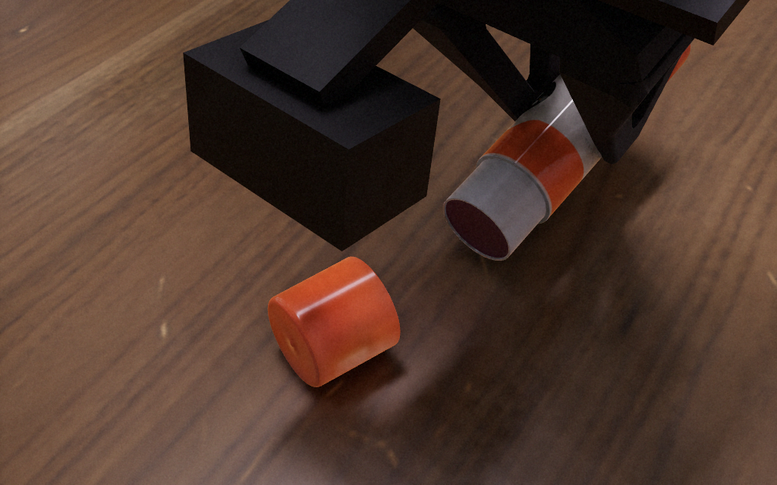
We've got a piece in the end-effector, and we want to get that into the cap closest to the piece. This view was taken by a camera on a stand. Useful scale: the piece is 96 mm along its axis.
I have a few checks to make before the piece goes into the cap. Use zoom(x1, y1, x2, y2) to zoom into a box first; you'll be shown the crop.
zoom(290, 0, 720, 430)
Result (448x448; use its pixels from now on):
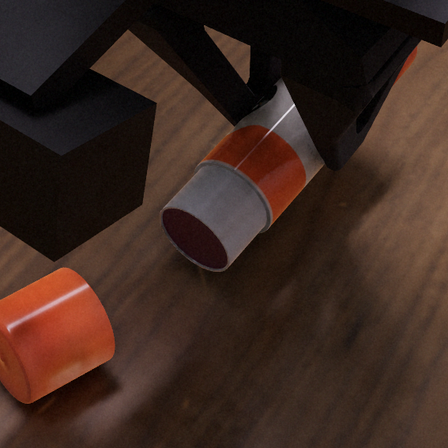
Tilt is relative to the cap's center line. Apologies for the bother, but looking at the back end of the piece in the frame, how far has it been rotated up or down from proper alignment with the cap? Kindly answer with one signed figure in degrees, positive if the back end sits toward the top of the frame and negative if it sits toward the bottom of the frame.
+18°
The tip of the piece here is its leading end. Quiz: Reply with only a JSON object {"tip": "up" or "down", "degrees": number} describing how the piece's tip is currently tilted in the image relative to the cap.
{"tip": "down", "degrees": 18}
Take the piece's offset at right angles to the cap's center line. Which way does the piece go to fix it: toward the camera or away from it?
Away from the camera, 5 mm.
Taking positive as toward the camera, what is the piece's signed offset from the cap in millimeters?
+5 mm
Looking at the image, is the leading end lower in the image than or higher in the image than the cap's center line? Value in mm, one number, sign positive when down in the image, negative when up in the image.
-4
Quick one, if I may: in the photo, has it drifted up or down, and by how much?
Up, 4 mm
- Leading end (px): [193, 240]
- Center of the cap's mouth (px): [84, 314]
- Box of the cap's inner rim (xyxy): [57, 270, 113, 356]
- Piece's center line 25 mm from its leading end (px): [246, 181]
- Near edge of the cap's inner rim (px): [101, 305]
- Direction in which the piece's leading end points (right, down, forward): [-0.65, 0.67, -0.36]
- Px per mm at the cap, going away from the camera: 1.4
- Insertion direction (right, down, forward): [-0.81, 0.41, -0.42]
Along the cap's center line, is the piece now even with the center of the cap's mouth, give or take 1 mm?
No
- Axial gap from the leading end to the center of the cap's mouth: 37 mm
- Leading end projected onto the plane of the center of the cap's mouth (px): [83, 298]
